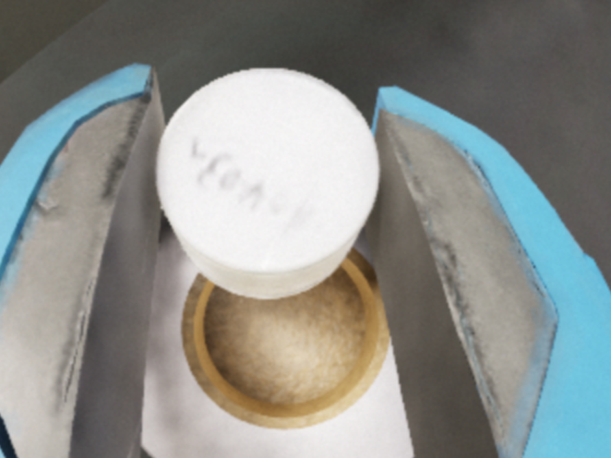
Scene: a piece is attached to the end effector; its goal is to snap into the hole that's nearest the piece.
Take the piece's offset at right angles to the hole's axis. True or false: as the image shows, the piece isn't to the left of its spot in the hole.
False
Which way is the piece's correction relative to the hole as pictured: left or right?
Right
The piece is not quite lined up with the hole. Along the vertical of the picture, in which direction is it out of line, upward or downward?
Upward
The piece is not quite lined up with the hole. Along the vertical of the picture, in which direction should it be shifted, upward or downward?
Downward
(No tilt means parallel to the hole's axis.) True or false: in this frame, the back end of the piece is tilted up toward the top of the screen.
True
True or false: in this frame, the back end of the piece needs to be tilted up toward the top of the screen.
False
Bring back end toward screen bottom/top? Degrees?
Toward screen bottom, 6°
